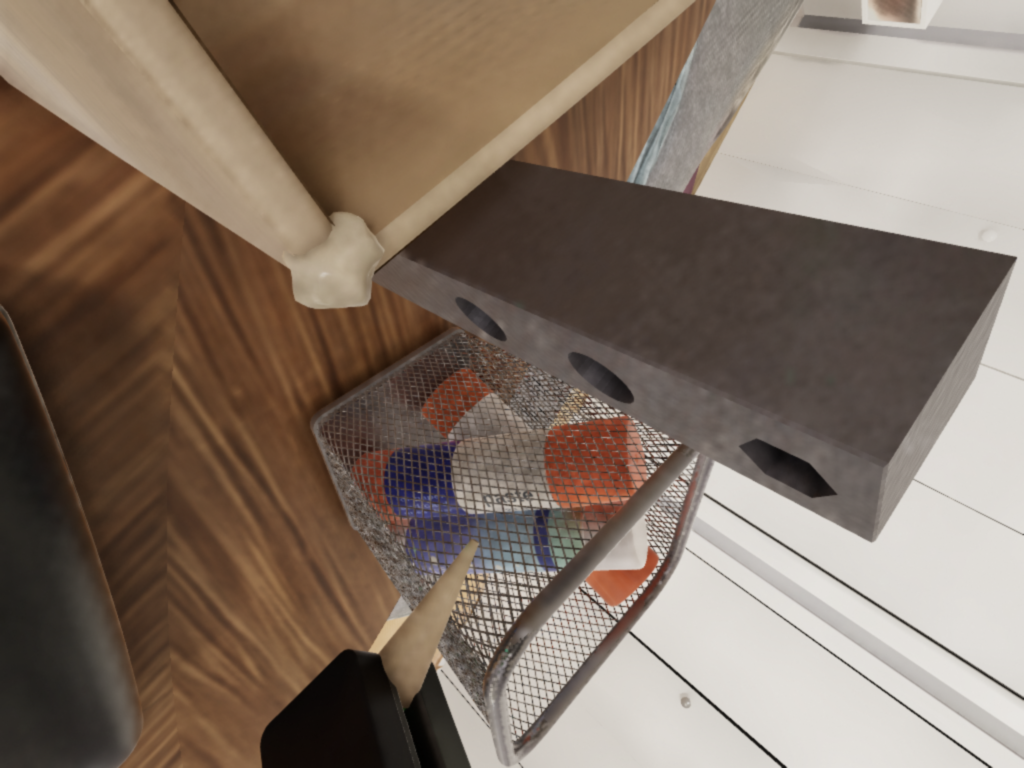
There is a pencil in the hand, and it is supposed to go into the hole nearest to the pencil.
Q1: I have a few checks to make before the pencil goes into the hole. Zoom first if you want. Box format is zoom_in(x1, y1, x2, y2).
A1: zoom_in(250, 250, 690, 690)
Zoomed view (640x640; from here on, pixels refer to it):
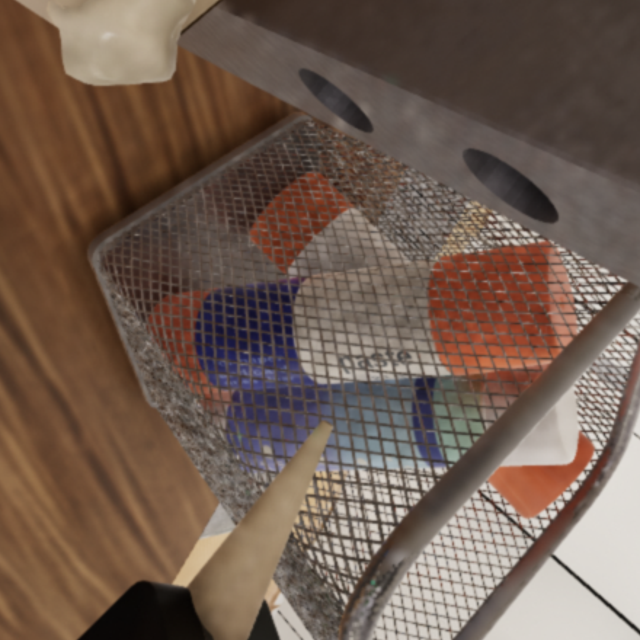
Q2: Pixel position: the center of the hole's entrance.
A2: (509, 186)
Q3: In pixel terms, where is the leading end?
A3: (328, 422)
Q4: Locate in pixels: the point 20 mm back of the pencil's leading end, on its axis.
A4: (228, 592)
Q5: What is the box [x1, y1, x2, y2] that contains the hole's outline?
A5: [462, 148, 558, 223]
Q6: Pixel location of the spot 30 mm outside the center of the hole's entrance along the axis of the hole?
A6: (348, 396)
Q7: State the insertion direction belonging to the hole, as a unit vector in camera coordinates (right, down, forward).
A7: [0.61, -0.77, 0.18]
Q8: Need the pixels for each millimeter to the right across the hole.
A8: 8.7
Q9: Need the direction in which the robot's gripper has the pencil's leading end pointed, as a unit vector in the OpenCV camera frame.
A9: [0.51, -0.85, 0.11]
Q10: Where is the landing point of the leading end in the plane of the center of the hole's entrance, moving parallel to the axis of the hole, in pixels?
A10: (511, 183)
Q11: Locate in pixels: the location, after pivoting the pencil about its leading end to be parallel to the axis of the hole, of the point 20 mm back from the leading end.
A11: (205, 582)
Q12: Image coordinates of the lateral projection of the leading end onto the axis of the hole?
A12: (329, 422)
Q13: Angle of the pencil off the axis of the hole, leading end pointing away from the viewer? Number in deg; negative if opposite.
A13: -5
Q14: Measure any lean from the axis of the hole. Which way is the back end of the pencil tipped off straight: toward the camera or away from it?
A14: The back end is tipped away from the camera.
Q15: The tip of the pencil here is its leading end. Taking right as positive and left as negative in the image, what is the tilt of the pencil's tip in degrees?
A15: -7°
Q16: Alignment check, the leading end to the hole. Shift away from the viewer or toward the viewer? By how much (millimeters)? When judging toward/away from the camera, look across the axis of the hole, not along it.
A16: away, 2 mm
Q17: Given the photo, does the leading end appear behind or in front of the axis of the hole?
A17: in front
